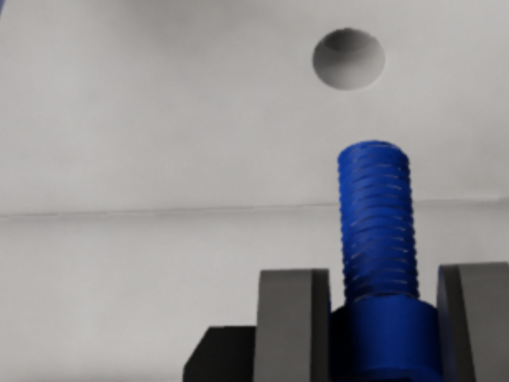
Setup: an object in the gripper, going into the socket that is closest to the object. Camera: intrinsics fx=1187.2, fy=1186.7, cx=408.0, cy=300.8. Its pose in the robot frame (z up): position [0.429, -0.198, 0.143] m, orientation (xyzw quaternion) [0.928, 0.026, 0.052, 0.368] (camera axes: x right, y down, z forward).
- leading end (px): (373,159)
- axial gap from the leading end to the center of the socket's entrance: 0.0207 m
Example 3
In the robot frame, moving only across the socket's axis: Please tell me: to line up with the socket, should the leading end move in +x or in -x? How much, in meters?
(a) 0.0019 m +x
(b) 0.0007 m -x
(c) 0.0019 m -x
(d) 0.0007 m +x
c
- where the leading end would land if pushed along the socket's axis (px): (364,60)
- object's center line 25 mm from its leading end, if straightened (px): (387,313)
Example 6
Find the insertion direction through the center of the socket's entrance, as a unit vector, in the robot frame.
[0.00, 0.00, -1.00]
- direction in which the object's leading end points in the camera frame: [-0.07, -0.89, 0.44]
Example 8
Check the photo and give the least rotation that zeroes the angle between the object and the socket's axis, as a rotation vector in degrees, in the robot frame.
[-20, -1, 0]
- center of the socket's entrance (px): (349,61)
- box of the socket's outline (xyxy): [313, 29, 384, 91]
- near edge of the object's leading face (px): (371,139)
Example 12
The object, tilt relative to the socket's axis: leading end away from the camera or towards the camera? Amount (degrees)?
towards, 20°
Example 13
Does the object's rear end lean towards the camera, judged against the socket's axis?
no
